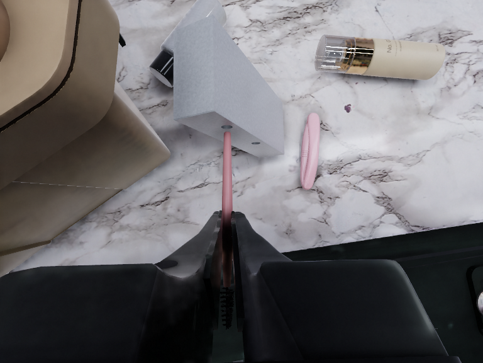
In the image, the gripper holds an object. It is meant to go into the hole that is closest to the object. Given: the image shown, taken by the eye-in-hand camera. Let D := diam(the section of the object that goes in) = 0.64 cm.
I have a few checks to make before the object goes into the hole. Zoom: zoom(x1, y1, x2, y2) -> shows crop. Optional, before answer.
zoom(170, 110, 270, 210)
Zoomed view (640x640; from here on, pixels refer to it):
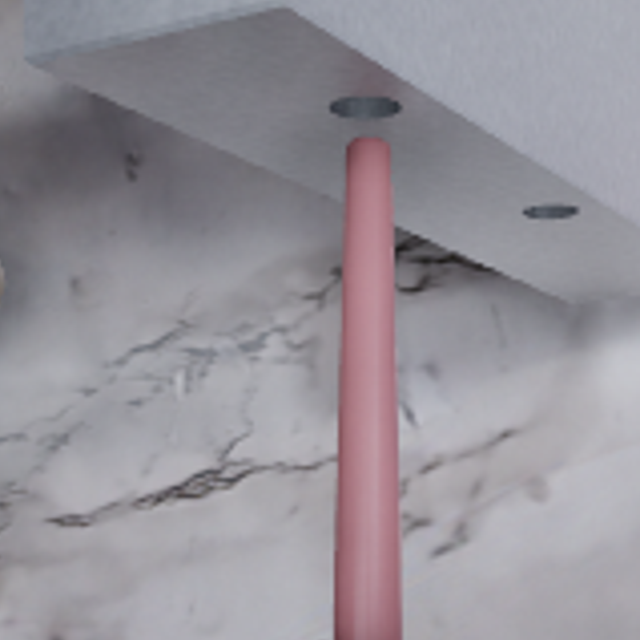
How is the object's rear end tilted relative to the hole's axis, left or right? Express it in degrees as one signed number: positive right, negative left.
-1
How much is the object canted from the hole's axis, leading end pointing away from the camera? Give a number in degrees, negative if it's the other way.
5
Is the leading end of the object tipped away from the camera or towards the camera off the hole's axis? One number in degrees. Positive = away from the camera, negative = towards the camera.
5
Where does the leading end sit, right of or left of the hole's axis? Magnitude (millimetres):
0.3 mm right
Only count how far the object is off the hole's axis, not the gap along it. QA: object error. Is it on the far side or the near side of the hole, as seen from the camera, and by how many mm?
Far side, 6.3 mm
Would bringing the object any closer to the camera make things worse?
No
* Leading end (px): x=368, y=141
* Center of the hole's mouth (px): x=365, y=107
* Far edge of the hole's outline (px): x=365, y=119
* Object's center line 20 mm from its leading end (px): x=368, y=331
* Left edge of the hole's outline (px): x=328, y=108
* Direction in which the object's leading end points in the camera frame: [-0.01, -0.98, 0.18]
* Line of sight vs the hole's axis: 72°
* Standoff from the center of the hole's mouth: 1.5 mm
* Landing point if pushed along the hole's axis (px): x=368, y=127
